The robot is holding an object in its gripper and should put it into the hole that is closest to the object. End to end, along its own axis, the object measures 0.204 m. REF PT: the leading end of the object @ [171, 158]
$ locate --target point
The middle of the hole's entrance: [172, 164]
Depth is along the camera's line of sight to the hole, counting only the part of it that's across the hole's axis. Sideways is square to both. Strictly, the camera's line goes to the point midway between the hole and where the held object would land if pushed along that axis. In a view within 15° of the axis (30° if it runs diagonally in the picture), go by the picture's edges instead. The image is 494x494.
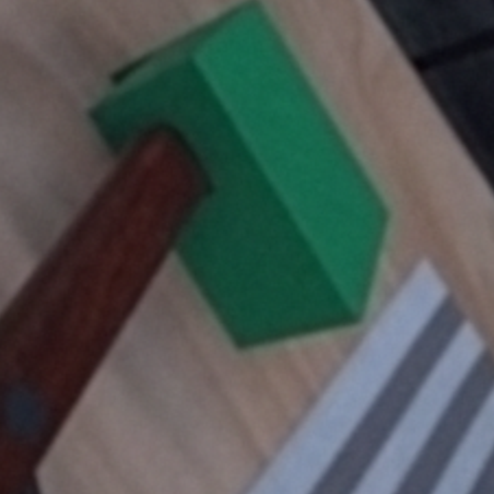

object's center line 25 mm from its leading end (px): [116, 238]
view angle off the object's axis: 41°
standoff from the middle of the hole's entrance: 1.3 mm
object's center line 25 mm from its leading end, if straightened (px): [115, 226]
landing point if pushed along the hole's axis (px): [173, 155]
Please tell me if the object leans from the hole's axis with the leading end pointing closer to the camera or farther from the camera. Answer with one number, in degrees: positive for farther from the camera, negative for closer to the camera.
-5
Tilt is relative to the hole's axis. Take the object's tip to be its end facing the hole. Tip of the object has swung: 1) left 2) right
1
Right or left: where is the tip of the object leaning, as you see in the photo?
left
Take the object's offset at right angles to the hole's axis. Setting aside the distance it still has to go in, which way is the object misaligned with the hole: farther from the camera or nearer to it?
Nearer
